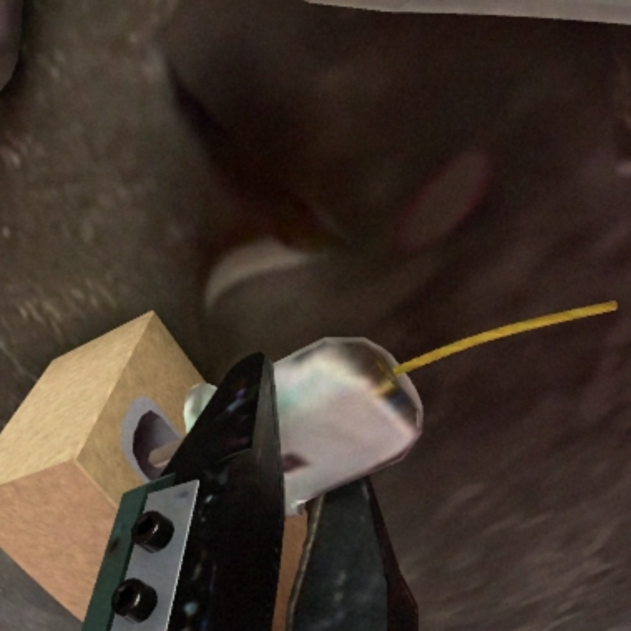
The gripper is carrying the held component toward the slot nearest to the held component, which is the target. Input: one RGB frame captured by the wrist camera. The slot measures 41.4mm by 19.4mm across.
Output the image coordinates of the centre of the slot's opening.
(189, 486)
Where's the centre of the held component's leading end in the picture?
(179, 483)
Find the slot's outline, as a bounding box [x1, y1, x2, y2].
[132, 412, 237, 556]
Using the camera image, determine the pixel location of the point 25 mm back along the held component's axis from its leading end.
(277, 441)
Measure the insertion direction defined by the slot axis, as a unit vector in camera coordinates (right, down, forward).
[-0.85, 0.47, 0.25]
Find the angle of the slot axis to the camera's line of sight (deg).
59
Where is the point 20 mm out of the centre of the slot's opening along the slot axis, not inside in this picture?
(261, 460)
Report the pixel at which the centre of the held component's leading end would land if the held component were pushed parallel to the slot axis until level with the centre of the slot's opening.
(155, 491)
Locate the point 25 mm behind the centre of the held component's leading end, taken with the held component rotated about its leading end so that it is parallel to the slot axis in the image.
(281, 445)
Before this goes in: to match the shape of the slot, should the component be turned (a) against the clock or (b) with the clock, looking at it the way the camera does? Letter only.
b
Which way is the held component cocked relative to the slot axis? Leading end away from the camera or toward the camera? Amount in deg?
3 deg away
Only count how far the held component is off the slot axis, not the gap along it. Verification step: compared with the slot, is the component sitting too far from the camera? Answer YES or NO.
NO
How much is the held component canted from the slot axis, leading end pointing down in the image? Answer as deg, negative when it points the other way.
+2
